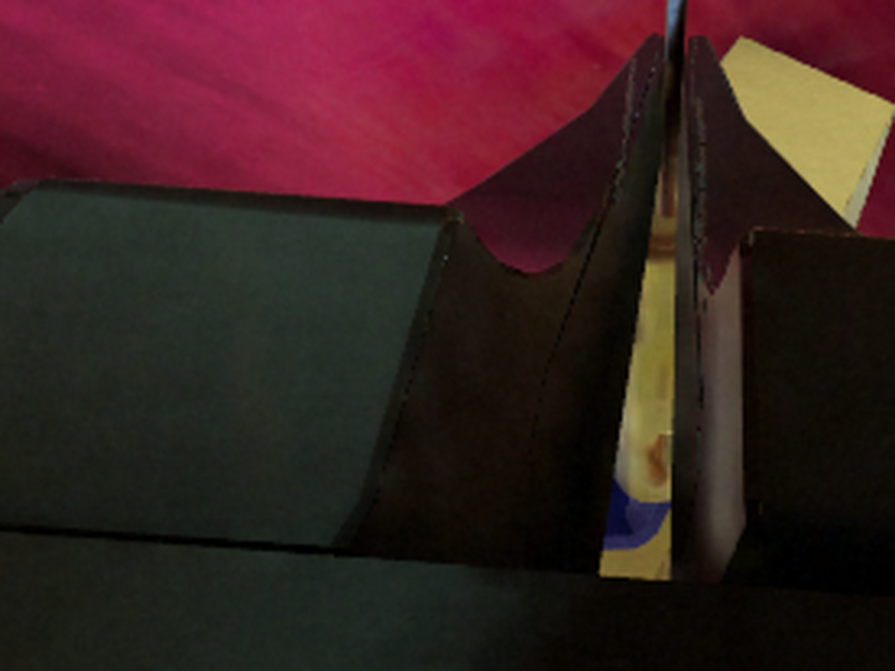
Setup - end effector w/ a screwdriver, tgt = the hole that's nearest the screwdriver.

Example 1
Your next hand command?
Swing the screwdriver's back end 5.7° right and 3.3° closer to the camera, pivoting on its leading end. Shift the screwdriver 8.9 mm left and 2.6 mm closer to the camera. Then guide it straight in.
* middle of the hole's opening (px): (604, 470)
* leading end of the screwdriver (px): (653, 462)
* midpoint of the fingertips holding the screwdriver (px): (676, 25)
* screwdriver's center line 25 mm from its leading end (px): (657, 378)
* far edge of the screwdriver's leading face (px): (661, 420)
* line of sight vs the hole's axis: 27.5°
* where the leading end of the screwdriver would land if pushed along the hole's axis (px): (652, 466)
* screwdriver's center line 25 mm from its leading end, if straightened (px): (669, 388)
